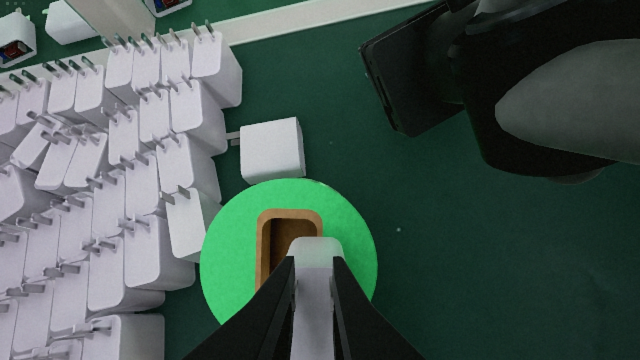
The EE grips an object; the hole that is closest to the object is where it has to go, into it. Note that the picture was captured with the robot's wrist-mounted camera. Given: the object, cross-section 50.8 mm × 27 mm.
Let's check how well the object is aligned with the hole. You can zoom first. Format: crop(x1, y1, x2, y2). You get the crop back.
crop(160, 120, 400, 360)
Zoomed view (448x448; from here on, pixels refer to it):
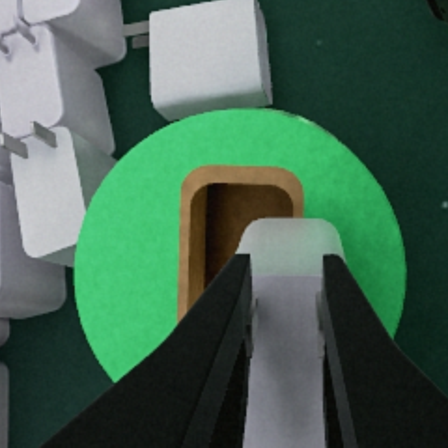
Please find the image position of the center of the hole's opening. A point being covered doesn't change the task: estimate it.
[239, 275]
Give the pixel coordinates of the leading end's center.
[290, 308]
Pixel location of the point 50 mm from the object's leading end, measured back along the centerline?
[286, 400]
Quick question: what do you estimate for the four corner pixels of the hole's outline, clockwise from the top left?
[190, 182], [294, 185], [288, 369], [185, 366]
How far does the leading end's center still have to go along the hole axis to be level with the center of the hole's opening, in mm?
8.7 mm
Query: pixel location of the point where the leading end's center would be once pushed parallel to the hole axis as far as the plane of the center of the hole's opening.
[291, 298]
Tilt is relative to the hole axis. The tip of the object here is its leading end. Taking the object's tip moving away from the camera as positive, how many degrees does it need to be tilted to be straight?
1.6°
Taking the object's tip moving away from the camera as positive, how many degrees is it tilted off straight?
-1.6°
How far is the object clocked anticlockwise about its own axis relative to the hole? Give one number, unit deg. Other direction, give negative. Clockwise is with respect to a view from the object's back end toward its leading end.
+1.4
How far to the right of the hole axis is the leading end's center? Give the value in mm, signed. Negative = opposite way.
+15.9
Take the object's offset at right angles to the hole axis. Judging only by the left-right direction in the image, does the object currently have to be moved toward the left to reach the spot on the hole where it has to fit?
Yes
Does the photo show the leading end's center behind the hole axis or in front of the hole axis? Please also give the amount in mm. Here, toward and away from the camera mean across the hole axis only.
Behind, 4.0 mm
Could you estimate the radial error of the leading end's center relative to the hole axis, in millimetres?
16.4 mm
